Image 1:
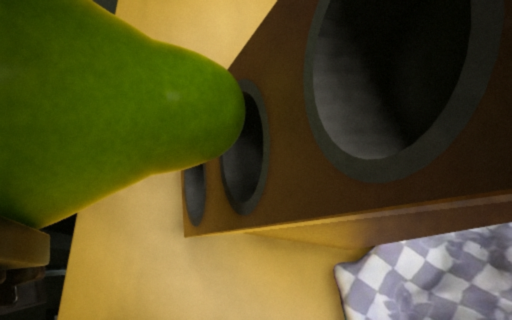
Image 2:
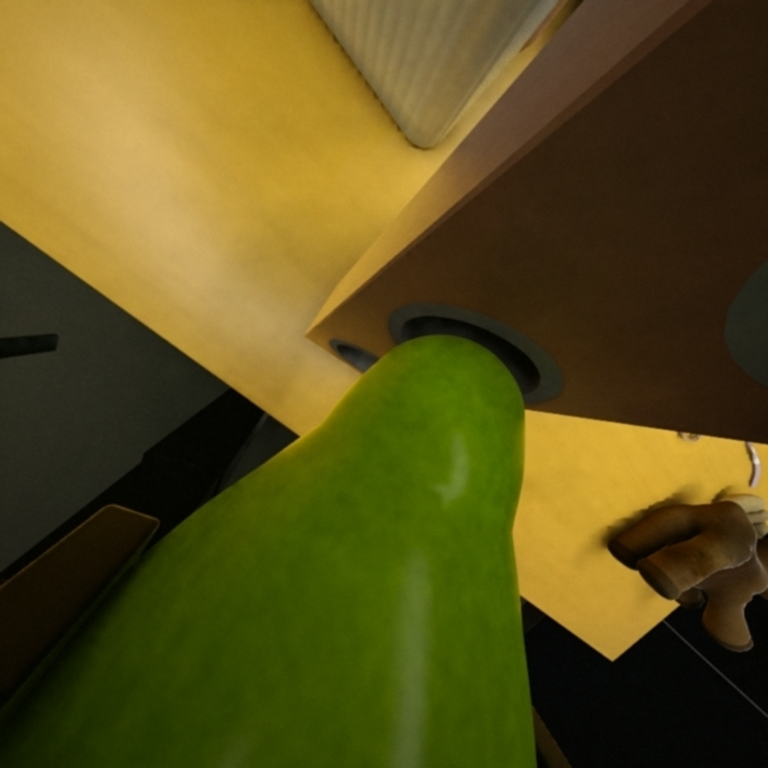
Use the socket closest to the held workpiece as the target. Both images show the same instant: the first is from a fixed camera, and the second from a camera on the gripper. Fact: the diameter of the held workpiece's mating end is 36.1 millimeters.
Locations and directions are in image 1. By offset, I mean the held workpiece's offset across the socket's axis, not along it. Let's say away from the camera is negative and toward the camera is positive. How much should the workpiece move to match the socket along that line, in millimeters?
-7.5 mm
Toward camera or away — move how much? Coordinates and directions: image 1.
7.5 mm away from the camera.
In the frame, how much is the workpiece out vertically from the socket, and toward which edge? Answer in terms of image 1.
11.1 mm, toward the top edge
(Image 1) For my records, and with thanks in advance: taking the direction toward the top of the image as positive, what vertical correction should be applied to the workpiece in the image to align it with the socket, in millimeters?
-11.1 mm
